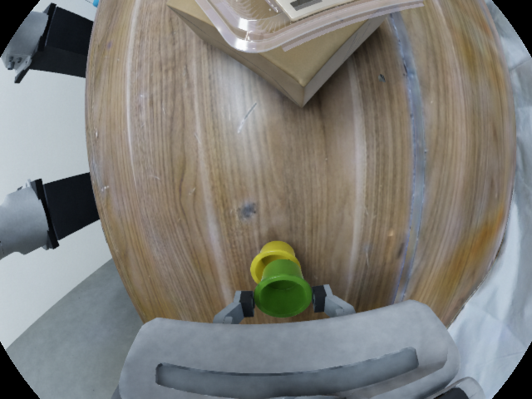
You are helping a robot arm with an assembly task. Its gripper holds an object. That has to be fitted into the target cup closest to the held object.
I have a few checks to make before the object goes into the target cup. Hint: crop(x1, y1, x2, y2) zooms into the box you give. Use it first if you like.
crop(210, 230, 330, 350)
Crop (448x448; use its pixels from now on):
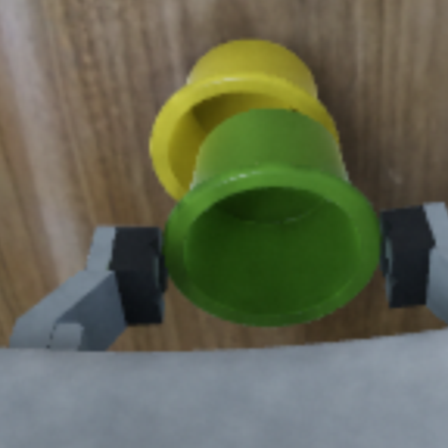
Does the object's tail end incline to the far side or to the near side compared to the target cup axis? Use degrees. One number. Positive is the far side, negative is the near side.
-1
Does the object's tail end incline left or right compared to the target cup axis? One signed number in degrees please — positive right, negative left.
3
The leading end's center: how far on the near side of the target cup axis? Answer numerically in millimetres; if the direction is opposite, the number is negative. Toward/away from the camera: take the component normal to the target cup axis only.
6.6
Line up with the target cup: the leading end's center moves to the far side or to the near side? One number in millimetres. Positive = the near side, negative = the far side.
-6.6
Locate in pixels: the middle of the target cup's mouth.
x=244, y=158
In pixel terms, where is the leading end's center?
x=269, y=168
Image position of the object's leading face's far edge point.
x=263, y=223
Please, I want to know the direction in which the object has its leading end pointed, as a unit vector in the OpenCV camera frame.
[0.05, -0.25, 0.97]
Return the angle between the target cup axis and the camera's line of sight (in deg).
35°
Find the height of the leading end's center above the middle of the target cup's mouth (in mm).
13.0 mm
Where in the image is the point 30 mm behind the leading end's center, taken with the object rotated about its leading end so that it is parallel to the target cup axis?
x=263, y=240
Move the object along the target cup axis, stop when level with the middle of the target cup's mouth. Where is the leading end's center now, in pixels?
x=270, y=141
